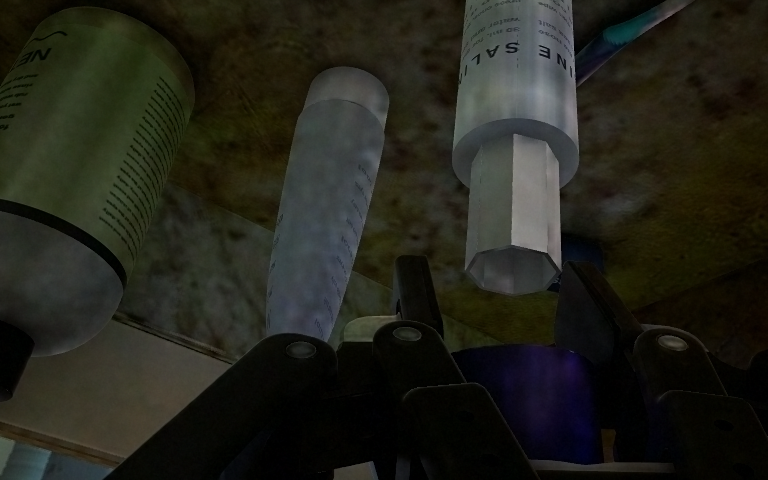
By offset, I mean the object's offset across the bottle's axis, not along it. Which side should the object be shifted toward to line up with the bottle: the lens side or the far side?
the far side
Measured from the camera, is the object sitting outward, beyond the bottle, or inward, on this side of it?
Inward
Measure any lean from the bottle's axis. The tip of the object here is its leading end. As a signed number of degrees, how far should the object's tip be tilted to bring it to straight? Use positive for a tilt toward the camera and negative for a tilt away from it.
-7°
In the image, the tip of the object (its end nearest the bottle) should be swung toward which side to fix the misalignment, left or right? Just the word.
right
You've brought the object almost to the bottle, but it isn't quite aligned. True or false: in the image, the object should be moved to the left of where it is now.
False
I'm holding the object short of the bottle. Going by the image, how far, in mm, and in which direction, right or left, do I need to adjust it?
1 mm, right
